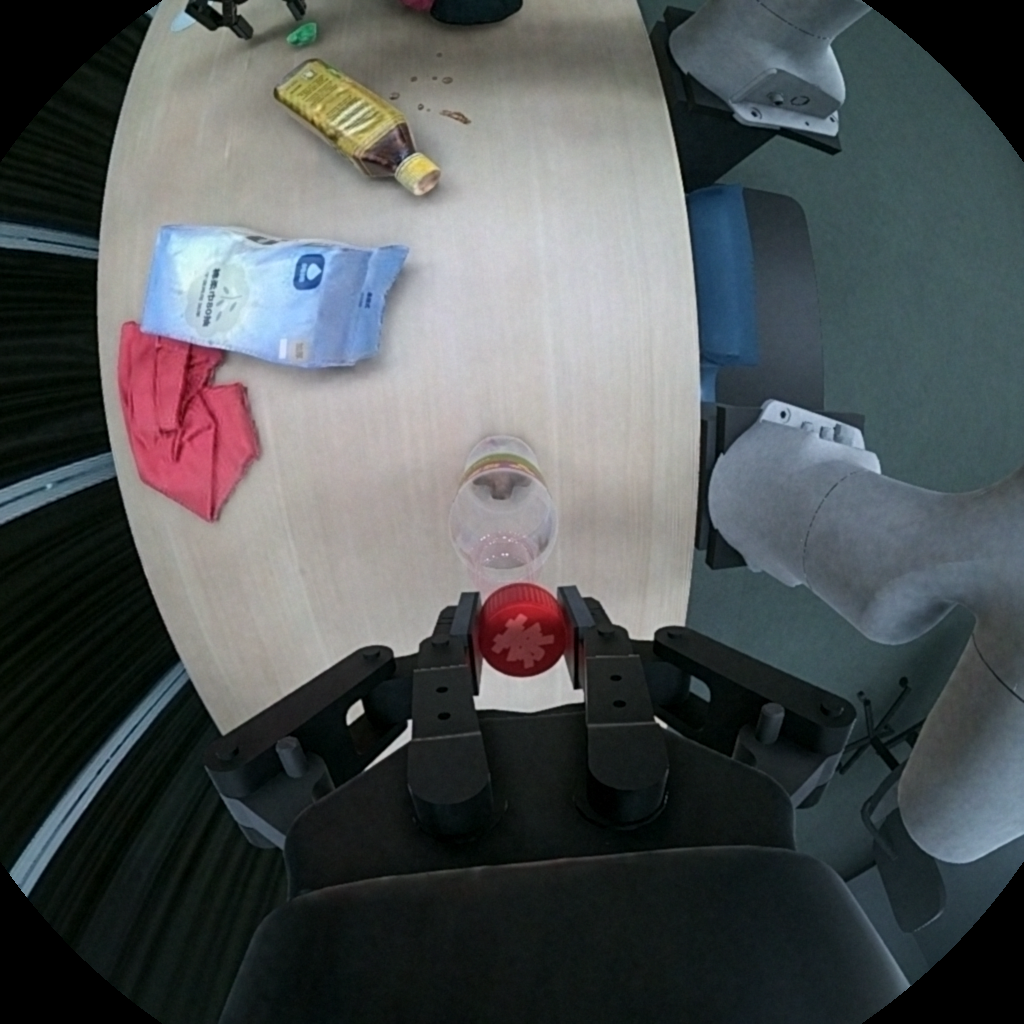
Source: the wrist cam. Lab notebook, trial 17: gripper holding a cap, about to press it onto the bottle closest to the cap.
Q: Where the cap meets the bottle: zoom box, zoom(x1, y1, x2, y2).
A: zoom(450, 540, 610, 700)
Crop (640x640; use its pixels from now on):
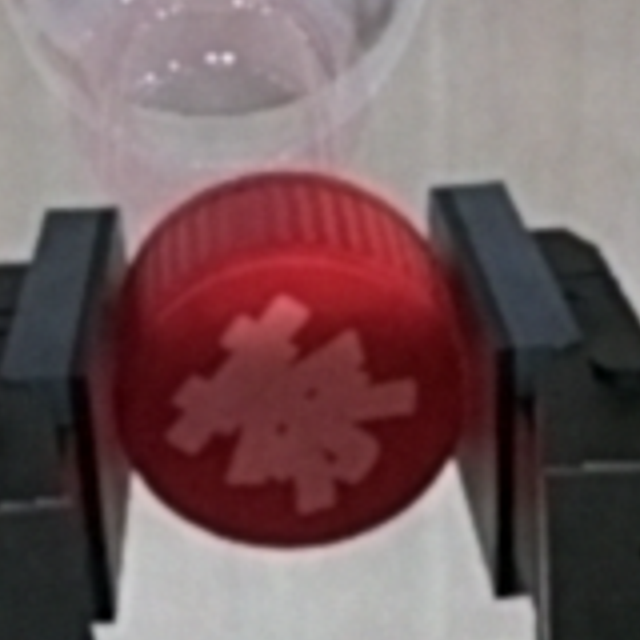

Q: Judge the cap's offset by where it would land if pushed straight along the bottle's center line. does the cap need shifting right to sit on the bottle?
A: no

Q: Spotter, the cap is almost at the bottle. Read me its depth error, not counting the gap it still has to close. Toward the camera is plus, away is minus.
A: -1 mm

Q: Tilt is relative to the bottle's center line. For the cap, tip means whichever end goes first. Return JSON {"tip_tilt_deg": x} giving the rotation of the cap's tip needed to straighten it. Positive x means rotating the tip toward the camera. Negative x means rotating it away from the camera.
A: {"tip_tilt_deg": 7}

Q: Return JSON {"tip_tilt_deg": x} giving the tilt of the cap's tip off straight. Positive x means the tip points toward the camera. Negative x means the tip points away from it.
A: {"tip_tilt_deg": -7}
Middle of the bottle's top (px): (220, 165)
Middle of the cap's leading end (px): (283, 323)
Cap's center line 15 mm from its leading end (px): (291, 405)
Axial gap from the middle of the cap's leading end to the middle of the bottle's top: 29 mm
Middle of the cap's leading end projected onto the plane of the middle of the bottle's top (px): (271, 169)
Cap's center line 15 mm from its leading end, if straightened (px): (291, 423)
